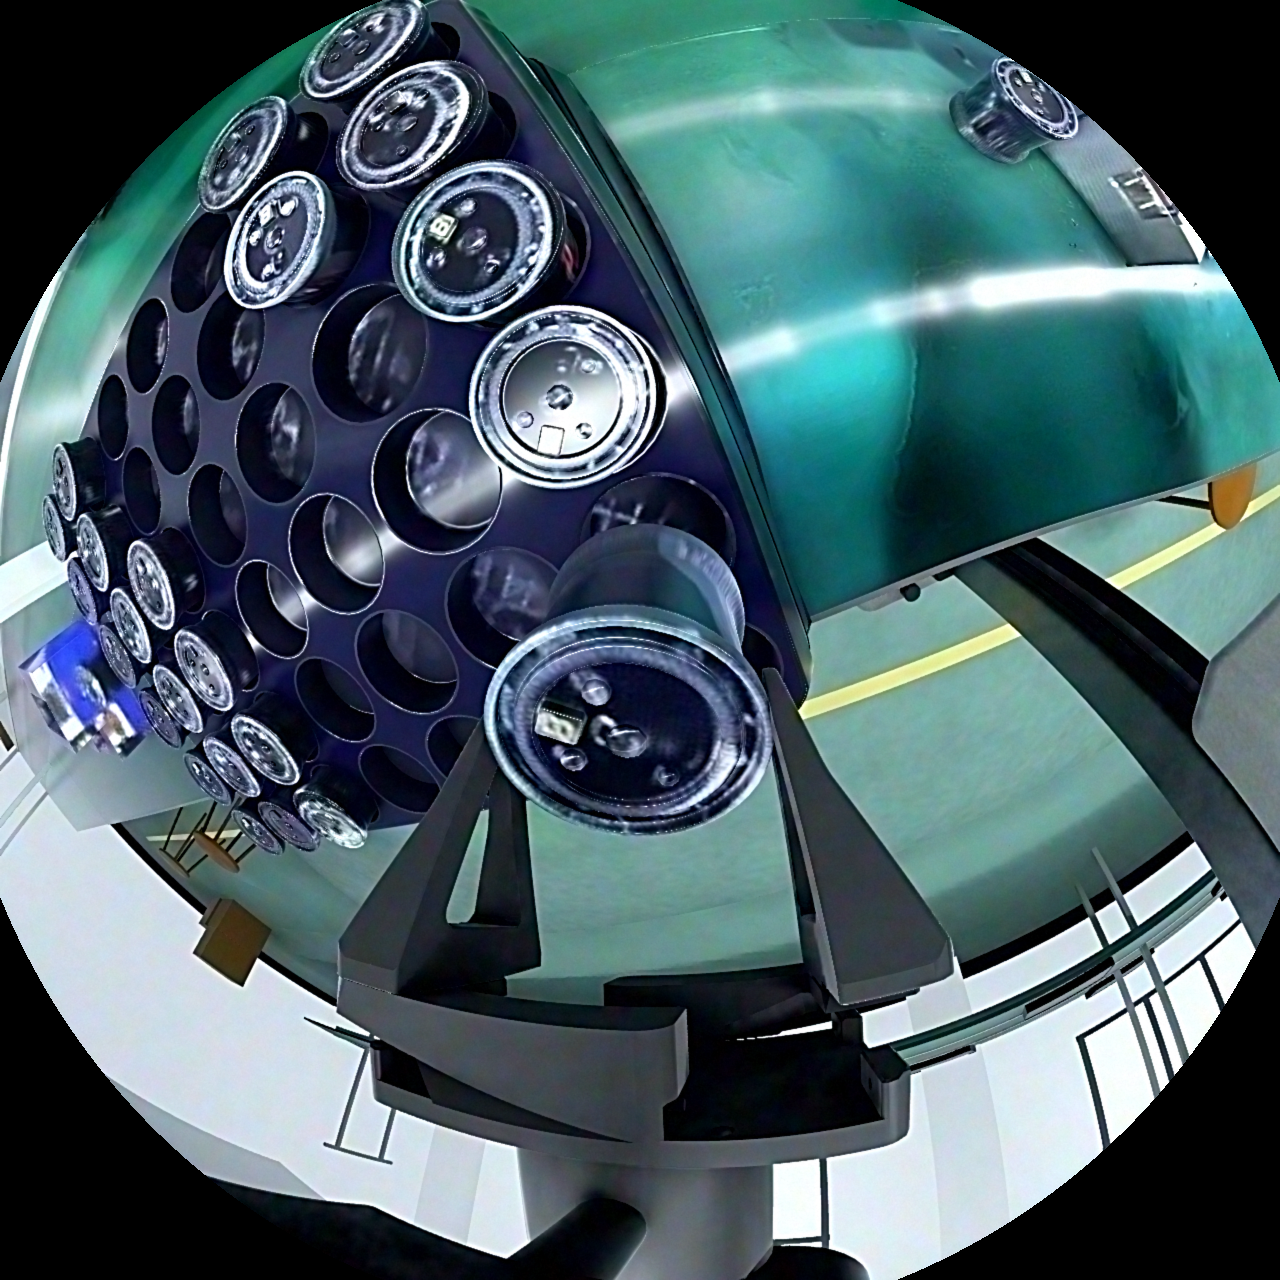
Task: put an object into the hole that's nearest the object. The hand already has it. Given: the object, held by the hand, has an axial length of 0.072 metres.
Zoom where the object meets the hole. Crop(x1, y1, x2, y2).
crop(470, 340, 940, 810)
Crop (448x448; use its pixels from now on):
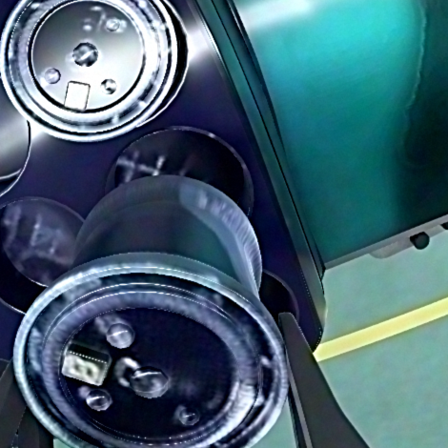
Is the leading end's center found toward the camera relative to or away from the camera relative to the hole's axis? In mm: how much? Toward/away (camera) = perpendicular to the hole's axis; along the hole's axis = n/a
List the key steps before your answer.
Leading end at (167,261), hole at (176,200)
Gap along the axis ≈ 56.2 mm
Pushed straight in, it lands at (173,210)
Its miss has a component of 10.2 px away from the camera
Scale that way ≈ 1.89 px/mm
Offset = 10.2 / 1.89 = 5.4 mm
Final answer: 5.4 mm away
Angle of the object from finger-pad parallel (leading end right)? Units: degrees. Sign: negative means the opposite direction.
0
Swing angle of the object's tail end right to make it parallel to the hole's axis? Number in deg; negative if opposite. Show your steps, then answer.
Leading end at (167,261)
50 mm back along its center line: (155,338)
If it were straight, that would be at (158,339)
The difference has a component of 2.3 px left
At about 3.42 px/mm, that's 2.3 / 3.42 = 0.7 mm
Its tail end leans asin(0.7 / 50) = 1° that way, so its leading end points right
Final answer: 1
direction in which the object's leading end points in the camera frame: [0.08, -0.50, 0.86]
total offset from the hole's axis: 5.4 mm
